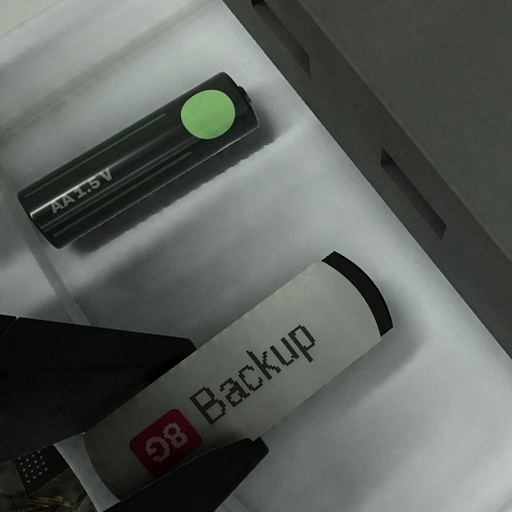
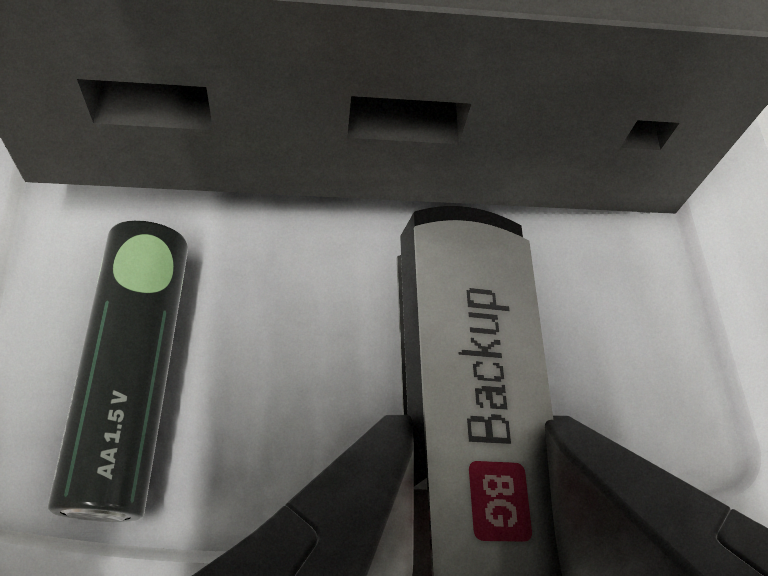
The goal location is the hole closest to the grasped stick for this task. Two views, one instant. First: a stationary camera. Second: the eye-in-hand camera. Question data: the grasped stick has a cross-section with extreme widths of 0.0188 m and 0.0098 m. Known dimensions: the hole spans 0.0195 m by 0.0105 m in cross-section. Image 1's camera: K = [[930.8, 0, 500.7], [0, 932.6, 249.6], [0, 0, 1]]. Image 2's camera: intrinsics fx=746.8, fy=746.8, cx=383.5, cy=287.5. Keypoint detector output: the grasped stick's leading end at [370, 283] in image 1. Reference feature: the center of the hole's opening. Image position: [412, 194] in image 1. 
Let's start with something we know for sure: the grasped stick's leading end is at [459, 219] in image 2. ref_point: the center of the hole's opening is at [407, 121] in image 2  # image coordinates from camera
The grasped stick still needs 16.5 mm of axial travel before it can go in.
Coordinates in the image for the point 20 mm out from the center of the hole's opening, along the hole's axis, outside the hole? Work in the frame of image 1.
[328, 255]
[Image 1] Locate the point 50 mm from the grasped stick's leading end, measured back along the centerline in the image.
[145, 456]
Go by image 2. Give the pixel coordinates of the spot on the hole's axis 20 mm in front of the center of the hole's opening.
[411, 223]
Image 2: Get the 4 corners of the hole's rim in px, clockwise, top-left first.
[351, 96], [471, 103], [458, 144], [346, 137]
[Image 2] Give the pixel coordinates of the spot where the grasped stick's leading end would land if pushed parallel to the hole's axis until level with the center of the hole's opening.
[453, 137]
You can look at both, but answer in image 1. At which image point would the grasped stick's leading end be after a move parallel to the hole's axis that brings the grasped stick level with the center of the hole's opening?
[438, 233]
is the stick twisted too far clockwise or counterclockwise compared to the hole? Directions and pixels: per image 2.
clockwise
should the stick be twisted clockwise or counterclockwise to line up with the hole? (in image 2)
counterclockwise
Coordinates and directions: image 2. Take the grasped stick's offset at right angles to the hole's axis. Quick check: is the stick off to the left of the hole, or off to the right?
It's off to the right.
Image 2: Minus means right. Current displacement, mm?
-7.6 mm
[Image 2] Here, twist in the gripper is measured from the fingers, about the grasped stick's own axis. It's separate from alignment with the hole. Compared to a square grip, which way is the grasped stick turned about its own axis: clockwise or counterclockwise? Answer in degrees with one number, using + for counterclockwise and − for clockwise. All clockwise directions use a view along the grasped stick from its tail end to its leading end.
-17.4
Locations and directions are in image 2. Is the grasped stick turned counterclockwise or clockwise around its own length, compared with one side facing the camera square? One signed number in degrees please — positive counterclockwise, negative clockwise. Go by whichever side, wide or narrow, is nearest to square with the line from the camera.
-23.7
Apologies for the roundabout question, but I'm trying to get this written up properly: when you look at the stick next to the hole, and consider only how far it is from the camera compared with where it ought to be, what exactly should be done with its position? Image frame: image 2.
Move it closer to the camera
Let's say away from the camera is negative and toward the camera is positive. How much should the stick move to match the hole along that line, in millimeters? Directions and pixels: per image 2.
+5.2 mm
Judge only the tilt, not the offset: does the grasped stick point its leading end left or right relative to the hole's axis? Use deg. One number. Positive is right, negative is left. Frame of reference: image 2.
-0.8
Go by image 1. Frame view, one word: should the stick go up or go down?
up
